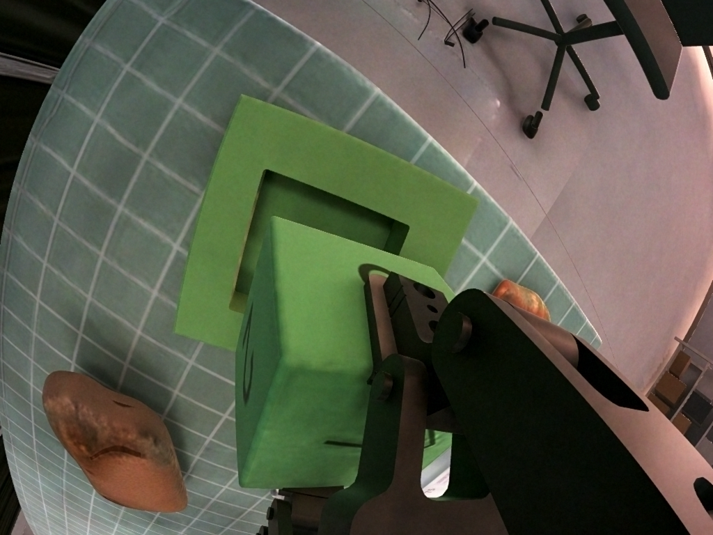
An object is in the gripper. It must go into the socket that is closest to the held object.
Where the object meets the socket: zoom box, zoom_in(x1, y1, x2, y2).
zoom_in(100, 30, 520, 450)
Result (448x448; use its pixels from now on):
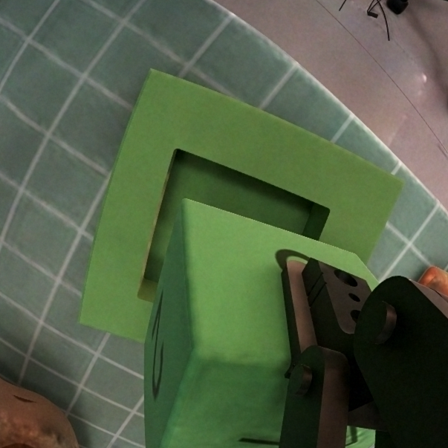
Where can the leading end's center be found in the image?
(246, 300)
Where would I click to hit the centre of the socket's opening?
(231, 253)
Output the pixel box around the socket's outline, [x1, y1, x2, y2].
[129, 147, 336, 336]
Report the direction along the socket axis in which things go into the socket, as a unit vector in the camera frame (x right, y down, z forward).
[-0.21, -0.34, 0.92]
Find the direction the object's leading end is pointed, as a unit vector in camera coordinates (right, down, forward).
[-0.26, -0.53, 0.81]
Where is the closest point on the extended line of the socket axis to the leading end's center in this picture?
(238, 279)
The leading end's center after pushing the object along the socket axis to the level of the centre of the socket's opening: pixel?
(237, 270)
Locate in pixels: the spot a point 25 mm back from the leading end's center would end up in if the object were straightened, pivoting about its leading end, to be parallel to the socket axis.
(257, 335)
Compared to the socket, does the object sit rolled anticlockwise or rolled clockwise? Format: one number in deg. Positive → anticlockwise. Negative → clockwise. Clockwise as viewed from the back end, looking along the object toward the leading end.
0
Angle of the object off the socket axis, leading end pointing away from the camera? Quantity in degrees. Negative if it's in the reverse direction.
-13
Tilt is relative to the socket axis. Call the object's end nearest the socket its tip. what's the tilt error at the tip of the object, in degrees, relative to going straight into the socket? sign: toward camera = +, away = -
+13°
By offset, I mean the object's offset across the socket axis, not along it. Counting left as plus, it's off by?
-1 mm
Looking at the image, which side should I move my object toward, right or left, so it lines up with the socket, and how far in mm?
Left, 1 mm
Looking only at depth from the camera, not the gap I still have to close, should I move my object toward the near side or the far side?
Toward the near side.
